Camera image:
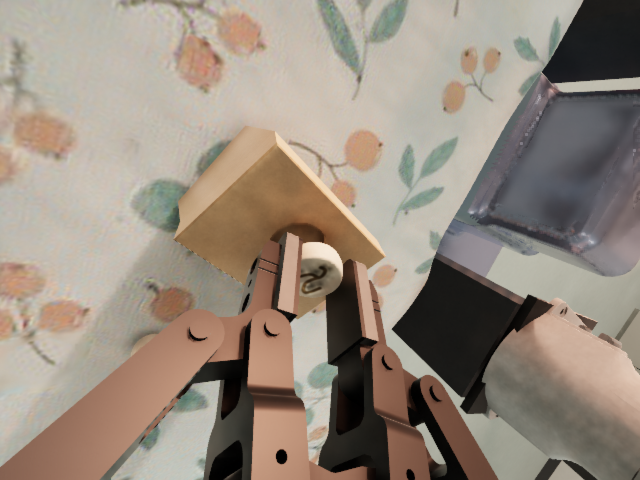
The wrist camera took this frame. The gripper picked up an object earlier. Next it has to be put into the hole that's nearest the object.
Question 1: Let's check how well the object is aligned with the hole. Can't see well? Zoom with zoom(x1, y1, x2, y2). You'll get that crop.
zoom(250, 160, 400, 310)
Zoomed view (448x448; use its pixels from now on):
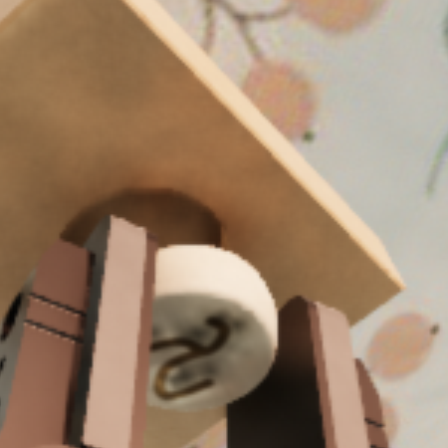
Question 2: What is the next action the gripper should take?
Tilt the object's rear end 7.0° right, pivoting on its leading end. Move the object 0.005 m left. Then guide it straight in.
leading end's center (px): (188, 306)
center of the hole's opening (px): (142, 261)
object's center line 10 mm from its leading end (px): (190, 355)
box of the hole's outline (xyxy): [53, 186, 228, 329]
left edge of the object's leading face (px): (107, 316)
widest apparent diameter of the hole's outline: 176 px
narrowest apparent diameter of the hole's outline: 140 px
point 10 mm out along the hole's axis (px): (150, 302)
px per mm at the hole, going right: 6.5
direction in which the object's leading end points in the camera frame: [-0.05, -0.60, 0.80]
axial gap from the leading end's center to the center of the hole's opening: 0.012 m
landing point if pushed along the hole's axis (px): (176, 256)
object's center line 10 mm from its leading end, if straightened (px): (199, 352)
